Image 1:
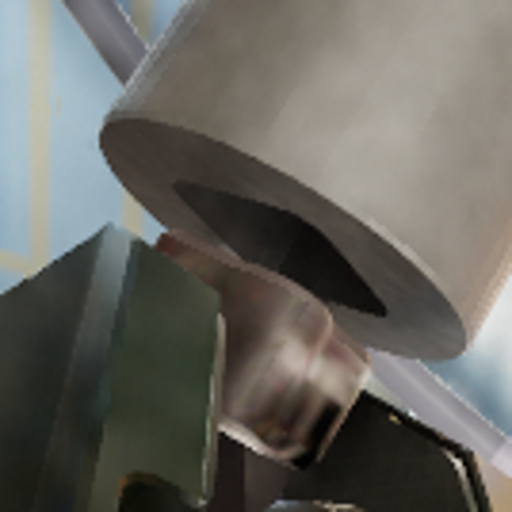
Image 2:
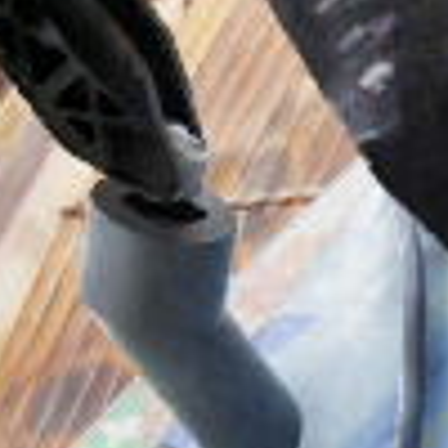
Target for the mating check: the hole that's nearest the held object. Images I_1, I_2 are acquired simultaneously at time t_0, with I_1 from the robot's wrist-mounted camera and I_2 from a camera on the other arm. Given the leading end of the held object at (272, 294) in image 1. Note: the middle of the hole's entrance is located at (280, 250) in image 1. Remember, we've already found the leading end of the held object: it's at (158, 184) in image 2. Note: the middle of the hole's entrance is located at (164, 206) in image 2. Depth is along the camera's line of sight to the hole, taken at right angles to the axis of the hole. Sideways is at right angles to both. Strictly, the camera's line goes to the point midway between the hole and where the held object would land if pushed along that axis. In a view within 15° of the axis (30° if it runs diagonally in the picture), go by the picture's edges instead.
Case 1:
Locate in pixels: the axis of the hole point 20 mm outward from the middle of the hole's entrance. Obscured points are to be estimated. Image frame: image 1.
(170, 432)
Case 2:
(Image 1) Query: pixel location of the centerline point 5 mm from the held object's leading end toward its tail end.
(244, 341)
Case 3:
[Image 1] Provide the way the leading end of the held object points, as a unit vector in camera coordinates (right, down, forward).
[0.51, -0.84, 0.19]
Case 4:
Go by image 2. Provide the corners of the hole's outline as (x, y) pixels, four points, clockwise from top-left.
(113, 196), (165, 184), (214, 216), (163, 230)
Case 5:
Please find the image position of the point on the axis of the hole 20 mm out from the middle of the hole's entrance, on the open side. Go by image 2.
(177, 128)
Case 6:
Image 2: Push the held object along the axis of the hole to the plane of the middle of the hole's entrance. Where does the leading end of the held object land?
(155, 202)
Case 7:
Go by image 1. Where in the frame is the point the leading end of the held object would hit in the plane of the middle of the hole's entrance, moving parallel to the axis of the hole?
(298, 252)
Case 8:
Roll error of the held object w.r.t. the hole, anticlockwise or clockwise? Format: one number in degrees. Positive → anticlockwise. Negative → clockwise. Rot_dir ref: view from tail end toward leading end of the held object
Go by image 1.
-6
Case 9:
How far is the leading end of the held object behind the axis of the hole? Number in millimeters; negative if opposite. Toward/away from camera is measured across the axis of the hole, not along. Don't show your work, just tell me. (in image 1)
-2
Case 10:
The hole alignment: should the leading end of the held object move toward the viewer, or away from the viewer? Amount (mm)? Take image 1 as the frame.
2 mm away
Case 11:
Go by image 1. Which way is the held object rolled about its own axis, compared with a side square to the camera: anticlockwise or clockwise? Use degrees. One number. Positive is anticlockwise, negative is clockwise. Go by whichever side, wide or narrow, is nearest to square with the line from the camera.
36
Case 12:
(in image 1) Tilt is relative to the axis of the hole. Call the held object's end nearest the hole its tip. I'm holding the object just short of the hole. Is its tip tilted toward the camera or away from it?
Toward the camera.
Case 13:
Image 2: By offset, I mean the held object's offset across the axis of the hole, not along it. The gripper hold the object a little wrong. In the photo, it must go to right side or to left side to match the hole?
Right side
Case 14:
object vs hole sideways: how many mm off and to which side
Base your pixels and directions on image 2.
3 mm, left
